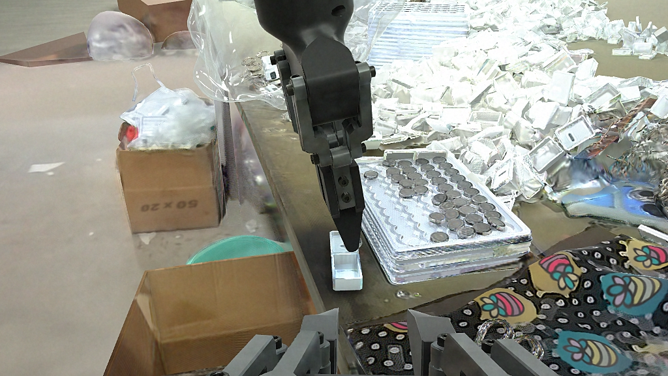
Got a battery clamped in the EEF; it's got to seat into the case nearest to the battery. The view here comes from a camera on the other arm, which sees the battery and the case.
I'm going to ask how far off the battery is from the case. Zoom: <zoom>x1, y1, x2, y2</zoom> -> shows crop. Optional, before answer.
<zoom>310, 200, 410, 300</zoom>
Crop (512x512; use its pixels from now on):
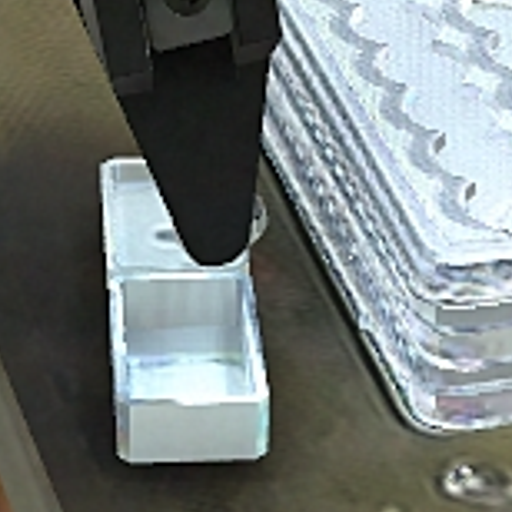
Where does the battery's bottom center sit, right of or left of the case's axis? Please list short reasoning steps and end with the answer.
Bottom at x=222, y=233, case at x=186, y=335
Gap along the axis ≈ 13.1 mm
Pushed straight in, it lands at x=220, y=322
Its miss has a component of 34.1 px right
Scale that way ≈ 8.11 px/mm
Offset = 34.1 / 8.11 = 4.2 mm
=> right
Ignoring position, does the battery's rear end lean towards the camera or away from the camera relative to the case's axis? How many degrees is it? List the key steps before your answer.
Bottom at x=222, y=233
10 mm back along its center line: x=206, y=164
If it were straight, that would be at x=222, y=163
The difference has a component of 0.8 px away from the camera
At about 4.45 px/mm, that's 0.8 / 4.45 = 0.2 mm
Its rear end leans asin(0.2 / 10) = 1° that way, so its bottom points towards the camera
=> 1° away
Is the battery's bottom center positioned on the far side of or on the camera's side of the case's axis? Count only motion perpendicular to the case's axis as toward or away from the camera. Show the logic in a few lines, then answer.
Bottom at x=222, y=233, case at x=186, y=335
Gap along the axis ≈ 13.1 mm
Pushed straight in, it lands at x=220, y=322
Its miss has a component of 14.1 px away from the camera
Scale that way ≈ 4.76 px/mm
Offset = 14.1 / 4.76 = 3.0 mm
=> far side
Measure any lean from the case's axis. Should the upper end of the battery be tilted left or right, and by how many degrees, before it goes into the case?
Right, 11 degrees
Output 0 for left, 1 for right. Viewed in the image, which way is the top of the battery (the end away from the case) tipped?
0
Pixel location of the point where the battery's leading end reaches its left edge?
x=175, y=240
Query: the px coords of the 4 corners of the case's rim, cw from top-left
x=119, y=280, x=241, y=276, x=257, y=395, x=128, y=399
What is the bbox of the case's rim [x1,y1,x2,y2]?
[119, 276, 257, 399]
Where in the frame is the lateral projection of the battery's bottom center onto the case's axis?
x=187, y=246
